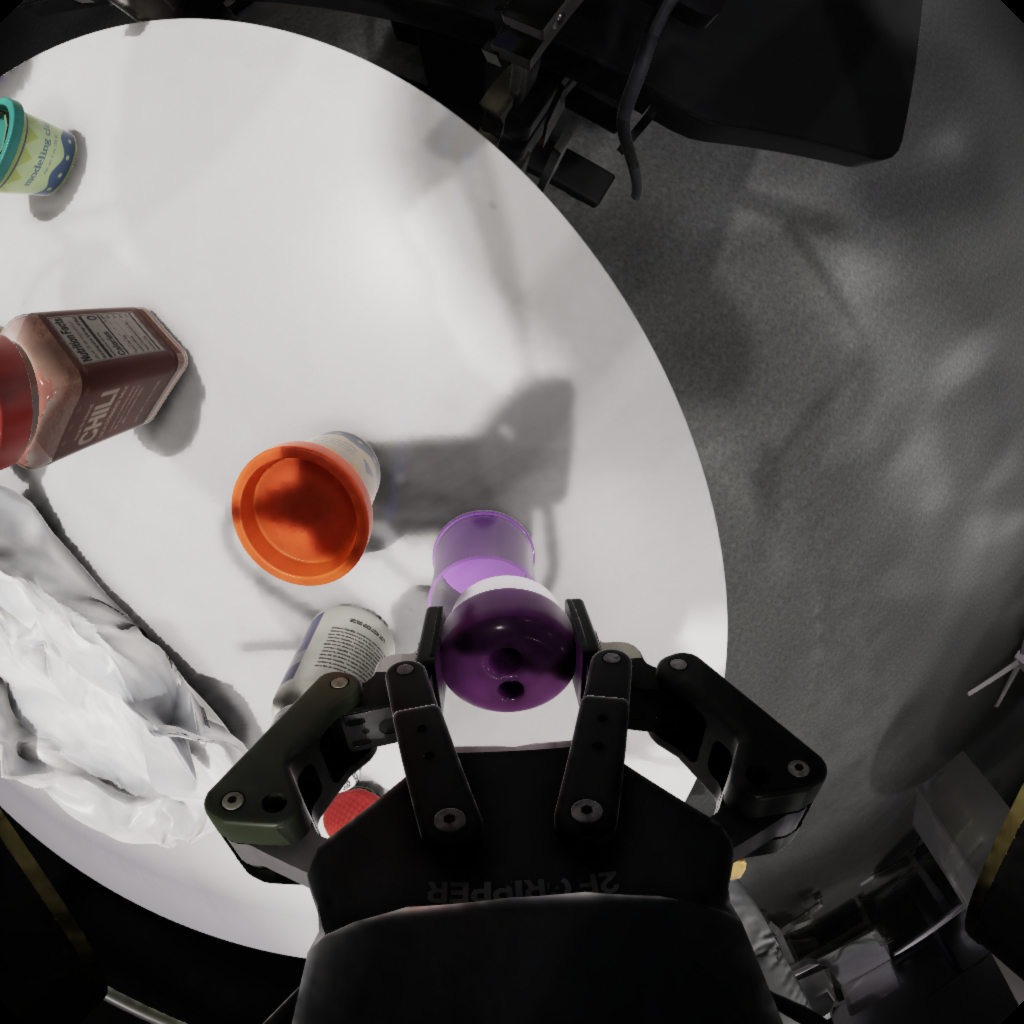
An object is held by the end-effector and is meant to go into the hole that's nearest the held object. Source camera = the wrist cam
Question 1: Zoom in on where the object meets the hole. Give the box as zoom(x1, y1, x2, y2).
zoom(370, 490, 600, 720)
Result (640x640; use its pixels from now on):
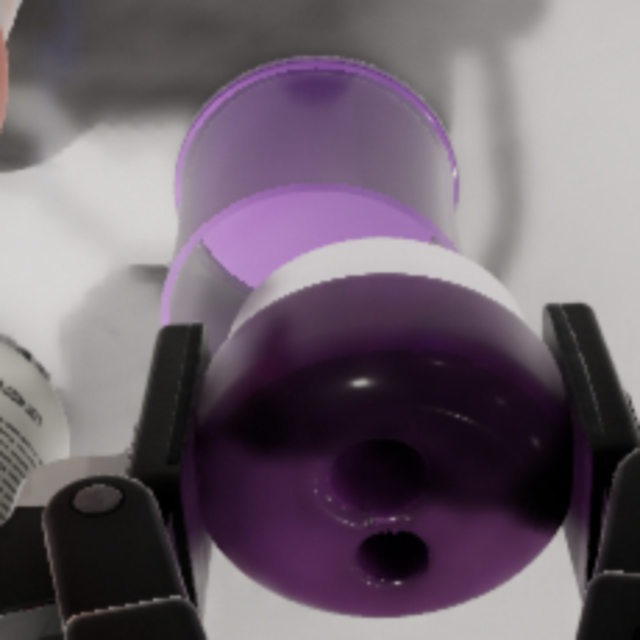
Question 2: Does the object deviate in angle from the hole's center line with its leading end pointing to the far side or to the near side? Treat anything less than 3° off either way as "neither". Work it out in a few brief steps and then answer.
If it were straight, the object would be seen about 34° from end-on
It's seen about 38° from end-on
Its rear end leans 38 - 34 = 4° to the far side, so its leading end points to the near side
Answer: Near side
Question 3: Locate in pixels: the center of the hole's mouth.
(319, 324)
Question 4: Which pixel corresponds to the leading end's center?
(378, 365)
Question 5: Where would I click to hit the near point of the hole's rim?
(310, 190)
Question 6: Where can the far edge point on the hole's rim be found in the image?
(327, 443)
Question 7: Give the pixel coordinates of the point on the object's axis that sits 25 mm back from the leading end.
(386, 497)
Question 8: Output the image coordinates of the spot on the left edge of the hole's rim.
(169, 330)
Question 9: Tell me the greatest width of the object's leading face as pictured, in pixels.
305 px
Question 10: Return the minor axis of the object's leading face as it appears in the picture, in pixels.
237 px
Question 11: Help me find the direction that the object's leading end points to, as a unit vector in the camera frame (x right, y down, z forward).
[-0.04, -0.43, 0.90]
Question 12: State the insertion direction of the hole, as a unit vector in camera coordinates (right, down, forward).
[-0.06, -0.36, 0.93]
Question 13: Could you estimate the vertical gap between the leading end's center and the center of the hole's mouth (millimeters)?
10.1 mm
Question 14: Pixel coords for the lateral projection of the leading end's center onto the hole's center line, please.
(319, 365)
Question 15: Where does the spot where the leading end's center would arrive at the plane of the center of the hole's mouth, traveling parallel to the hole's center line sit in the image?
(375, 324)
